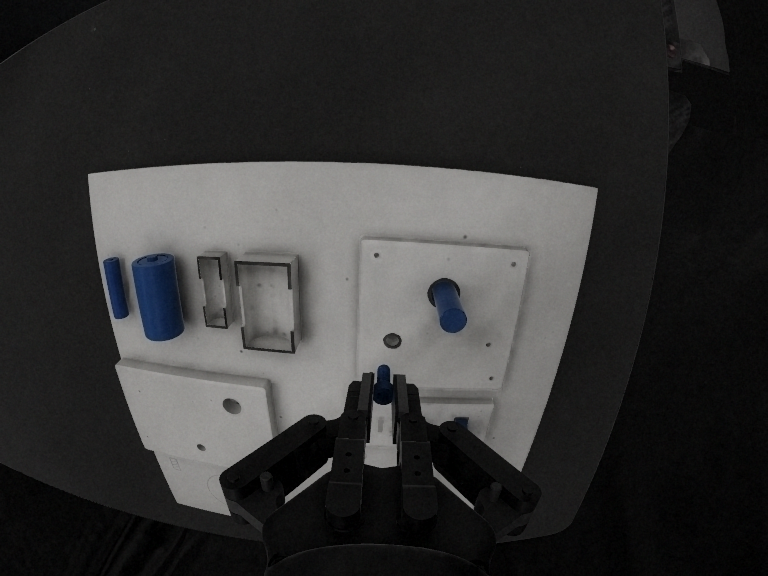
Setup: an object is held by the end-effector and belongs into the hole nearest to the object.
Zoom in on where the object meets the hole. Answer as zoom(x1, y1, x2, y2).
zoom(350, 290, 450, 390)
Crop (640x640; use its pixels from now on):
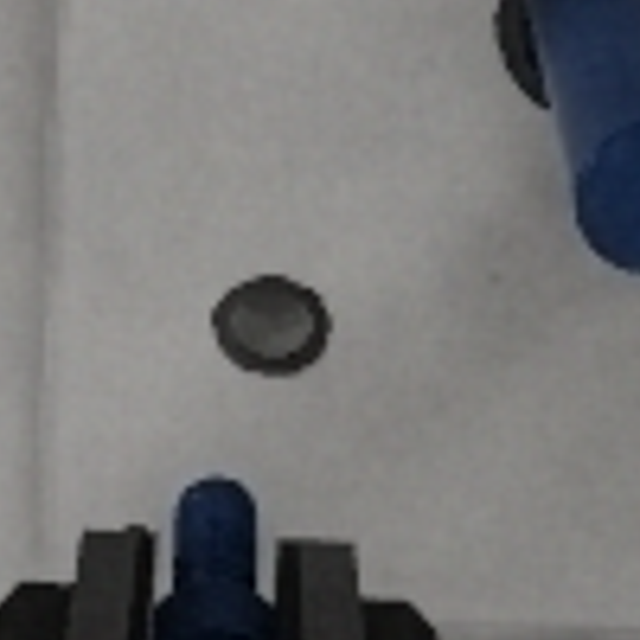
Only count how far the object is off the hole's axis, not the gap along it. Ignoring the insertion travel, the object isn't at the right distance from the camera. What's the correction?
Bring it closer to the camera.
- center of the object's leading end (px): [216, 510]
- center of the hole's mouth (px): [272, 326]
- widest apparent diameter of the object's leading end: 83 px
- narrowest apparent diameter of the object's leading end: 67 px
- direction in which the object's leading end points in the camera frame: [0.01, -0.37, 0.93]
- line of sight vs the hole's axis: 30°
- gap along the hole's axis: 33.9 mm
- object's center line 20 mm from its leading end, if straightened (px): [210, 632]
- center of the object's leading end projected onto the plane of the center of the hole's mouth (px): [225, 338]
